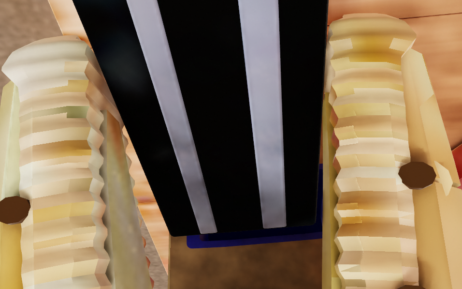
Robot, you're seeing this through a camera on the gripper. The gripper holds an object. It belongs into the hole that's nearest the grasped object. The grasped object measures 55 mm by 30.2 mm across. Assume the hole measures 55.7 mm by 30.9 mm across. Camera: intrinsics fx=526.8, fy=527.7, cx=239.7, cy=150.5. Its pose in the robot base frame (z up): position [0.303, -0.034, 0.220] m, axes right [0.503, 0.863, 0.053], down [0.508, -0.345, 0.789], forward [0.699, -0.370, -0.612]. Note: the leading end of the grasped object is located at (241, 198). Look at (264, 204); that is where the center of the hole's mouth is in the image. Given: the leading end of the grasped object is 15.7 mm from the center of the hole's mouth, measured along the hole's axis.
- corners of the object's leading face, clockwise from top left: (172, 173), (306, 161), (316, 226), (170, 238)
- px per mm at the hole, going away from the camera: 2.0
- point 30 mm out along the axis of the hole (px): (262, 161)
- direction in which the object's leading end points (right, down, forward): [0.09, 0.59, 0.80]
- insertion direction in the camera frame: [0.06, 0.61, 0.79]
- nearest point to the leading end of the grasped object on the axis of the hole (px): (263, 183)
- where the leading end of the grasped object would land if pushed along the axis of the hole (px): (243, 219)
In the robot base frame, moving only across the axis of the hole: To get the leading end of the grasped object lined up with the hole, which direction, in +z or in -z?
-z
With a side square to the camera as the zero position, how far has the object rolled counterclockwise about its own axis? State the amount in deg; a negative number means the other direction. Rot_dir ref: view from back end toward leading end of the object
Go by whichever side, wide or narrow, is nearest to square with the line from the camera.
-5
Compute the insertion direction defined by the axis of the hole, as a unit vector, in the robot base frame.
[0.89, -0.45, 0.00]
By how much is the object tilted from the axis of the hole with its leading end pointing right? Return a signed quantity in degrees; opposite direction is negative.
+1
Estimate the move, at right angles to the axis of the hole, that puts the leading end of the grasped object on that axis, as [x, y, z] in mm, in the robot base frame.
[4.2, 8.4, -6.5]
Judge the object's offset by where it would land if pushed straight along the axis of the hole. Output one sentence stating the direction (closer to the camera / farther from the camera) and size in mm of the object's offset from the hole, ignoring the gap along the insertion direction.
The object is 6.5 mm closer to the camera.
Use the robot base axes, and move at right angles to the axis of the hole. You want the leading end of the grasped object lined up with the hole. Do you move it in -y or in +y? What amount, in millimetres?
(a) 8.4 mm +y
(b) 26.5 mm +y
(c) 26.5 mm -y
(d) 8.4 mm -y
a
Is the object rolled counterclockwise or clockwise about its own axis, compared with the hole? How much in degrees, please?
clockwise, 1°
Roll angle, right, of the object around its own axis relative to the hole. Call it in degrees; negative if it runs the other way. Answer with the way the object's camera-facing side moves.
-1
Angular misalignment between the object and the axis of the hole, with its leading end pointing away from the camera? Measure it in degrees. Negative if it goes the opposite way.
+1
